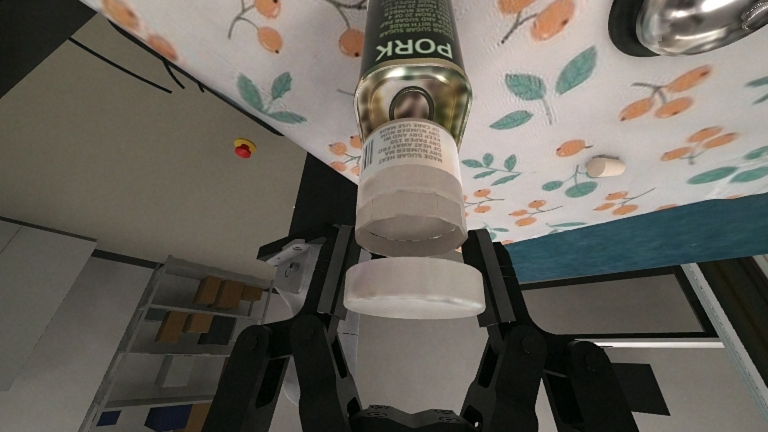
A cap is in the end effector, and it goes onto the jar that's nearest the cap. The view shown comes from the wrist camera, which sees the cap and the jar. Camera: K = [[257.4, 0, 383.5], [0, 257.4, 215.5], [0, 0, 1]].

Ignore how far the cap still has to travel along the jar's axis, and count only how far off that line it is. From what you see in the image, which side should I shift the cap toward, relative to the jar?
The left
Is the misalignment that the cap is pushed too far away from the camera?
Yes
